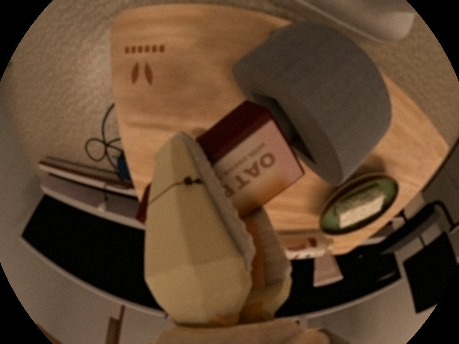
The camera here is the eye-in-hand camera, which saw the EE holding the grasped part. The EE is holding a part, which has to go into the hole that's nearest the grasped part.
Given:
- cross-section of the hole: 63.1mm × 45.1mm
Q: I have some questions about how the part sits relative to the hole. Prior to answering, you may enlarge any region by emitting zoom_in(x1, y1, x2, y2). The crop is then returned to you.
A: zoom_in(190, 50, 340, 200)
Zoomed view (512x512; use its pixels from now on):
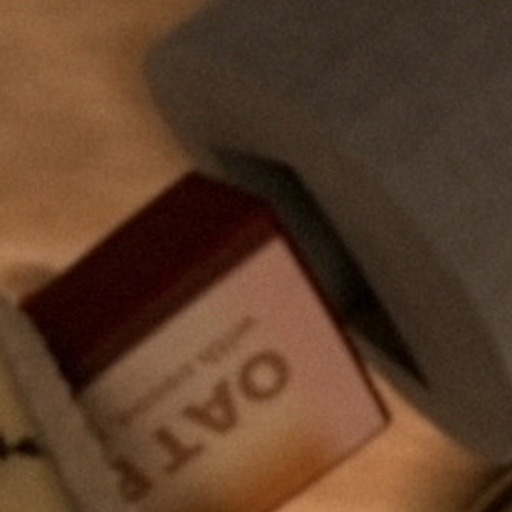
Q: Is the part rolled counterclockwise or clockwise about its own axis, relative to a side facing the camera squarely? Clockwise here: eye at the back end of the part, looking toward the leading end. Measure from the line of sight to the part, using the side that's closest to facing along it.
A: clockwise
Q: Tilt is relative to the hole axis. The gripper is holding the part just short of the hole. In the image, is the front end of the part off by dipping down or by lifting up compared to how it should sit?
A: down
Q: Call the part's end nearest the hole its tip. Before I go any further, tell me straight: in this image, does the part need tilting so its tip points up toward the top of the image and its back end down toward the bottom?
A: Yes
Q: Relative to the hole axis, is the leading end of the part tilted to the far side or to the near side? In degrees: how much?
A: 1.3° to the far side
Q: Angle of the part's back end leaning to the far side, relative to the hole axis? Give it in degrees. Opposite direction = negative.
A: -1.3
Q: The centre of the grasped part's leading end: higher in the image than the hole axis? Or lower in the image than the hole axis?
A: lower
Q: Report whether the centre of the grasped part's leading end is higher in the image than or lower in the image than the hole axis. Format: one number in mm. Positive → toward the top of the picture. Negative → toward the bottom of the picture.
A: -0.8
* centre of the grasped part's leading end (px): (297, 288)
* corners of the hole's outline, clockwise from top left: (203, 143), (290, 163), (434, 394), (337, 320)
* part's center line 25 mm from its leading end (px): (207, 358)
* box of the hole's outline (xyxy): [203, 143, 434, 394]
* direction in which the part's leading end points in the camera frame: [0.78, -0.60, -0.18]
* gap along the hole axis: 8.5 mm
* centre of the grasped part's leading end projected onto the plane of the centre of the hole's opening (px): (325, 263)
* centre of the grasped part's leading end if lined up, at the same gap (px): (294, 286)
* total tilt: 4.2°
